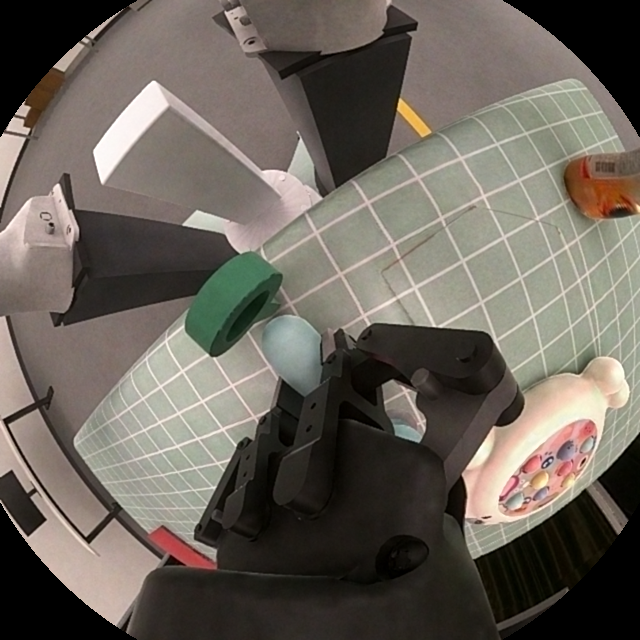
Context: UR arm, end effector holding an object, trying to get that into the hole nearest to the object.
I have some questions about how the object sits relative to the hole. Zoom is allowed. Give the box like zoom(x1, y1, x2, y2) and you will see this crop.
zoom(210, 240, 400, 430)
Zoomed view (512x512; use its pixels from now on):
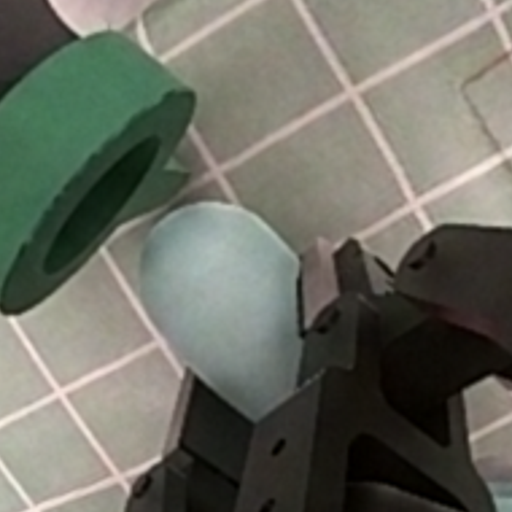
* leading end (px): [162, 221]
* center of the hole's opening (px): [102, 206]
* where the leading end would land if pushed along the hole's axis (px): [123, 188]
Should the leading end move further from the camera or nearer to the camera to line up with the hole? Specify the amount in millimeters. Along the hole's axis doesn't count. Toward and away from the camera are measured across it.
Hard to tell from this view: somewhere between 8.0 mm nearer and 4.0 mm further. I'd look again from closer, or from another side.
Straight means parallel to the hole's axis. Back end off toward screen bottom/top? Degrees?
Toward screen bottom, 9°
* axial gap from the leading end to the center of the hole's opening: 11.0 mm
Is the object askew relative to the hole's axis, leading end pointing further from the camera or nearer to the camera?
further
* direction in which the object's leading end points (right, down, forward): [-0.67, -0.74, 0.09]
